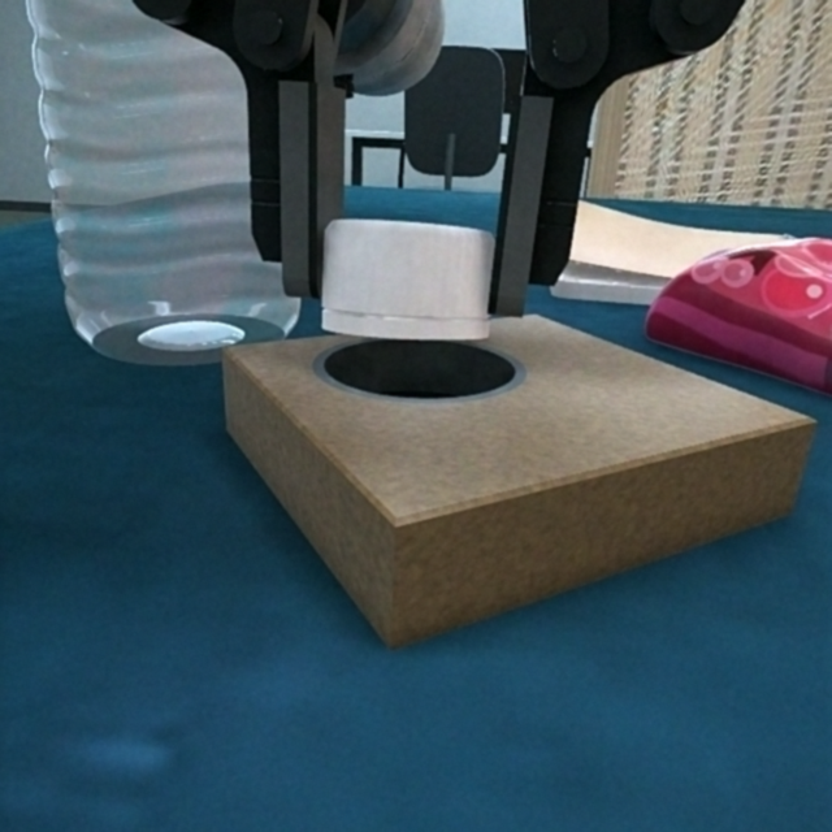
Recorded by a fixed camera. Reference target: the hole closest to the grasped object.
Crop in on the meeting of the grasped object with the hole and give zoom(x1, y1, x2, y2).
zoom(150, 100, 550, 500)
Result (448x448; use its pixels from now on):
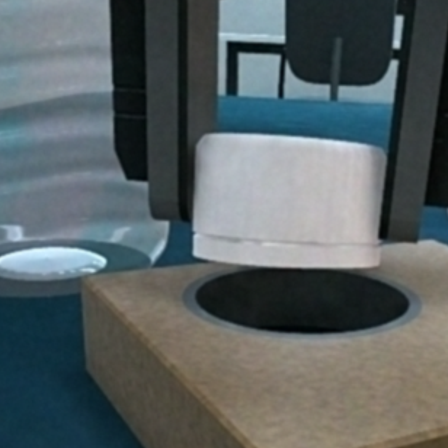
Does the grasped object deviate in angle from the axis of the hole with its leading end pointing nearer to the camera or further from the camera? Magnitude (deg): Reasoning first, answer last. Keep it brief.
If it were straight, the grasped object would be seen about 74° from end-on
It's seen about 85° from end-on
Its top leans 85 - 74 = 11° further from the camera, so its leading end points nearer to the camera
Answer: 11 deg nearer
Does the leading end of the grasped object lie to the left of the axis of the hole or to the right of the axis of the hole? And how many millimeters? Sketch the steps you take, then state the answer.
Leading end at (285, 262), hole at (302, 296)
Gap along the axis ≈ 5.9 mm
Pushed straight in, it lands at (284, 294)
Its miss has a component of 18.2 px to the left
Scale that way ≈ 5.67 px/mm
Offset = 18.2 / 5.67 = 3.2 mm
Answer: 3.2 mm left
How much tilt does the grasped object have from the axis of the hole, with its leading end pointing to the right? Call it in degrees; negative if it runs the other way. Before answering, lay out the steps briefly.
Leading end at (285, 262)
20 mm back along its center line: (294, 143)
If it were straight, that would be at (290, 144)
The difference has a component of 3.9 px to the right
At about 6.0 px/mm, that's 3.9 / 6.0 = 0.6 mm
Its top leans asin(0.6 / 20) = 2° that way, so its leading end points to the left
Answer: -2
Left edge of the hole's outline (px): (195, 292)
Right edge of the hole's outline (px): (409, 301)
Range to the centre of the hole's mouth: 13.9 cm
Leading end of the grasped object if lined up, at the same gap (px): (304, 264)
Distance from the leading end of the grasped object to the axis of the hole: 3.3 mm
